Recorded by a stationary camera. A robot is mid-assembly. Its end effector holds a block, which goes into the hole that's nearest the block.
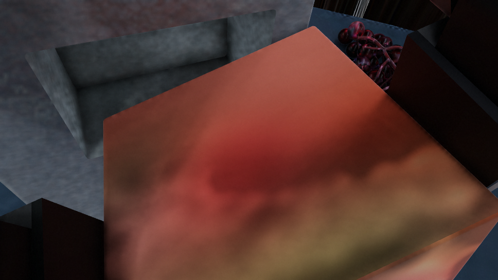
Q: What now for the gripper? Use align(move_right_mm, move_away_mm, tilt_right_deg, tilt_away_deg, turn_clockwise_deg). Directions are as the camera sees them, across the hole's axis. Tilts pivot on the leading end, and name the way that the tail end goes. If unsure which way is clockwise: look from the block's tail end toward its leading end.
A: align(-10.8, -7.2, 4, 11, 17)
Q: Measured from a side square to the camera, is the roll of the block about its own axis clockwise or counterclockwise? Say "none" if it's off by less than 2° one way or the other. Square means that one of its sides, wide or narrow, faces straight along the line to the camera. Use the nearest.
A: none
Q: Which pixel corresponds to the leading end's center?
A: x=230, y=118
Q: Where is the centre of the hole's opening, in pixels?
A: x=175, y=89
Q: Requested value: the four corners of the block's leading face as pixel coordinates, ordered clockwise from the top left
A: x=101, y=116, x=313, y=22, x=325, y=120, x=168, y=191
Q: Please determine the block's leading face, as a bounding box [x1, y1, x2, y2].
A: [101, 22, 325, 191]
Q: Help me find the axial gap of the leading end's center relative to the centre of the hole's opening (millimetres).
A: 12.8 mm
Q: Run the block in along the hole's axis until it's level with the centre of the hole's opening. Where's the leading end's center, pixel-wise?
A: x=215, y=90
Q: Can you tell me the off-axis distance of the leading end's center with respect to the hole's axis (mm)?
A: 13.0 mm
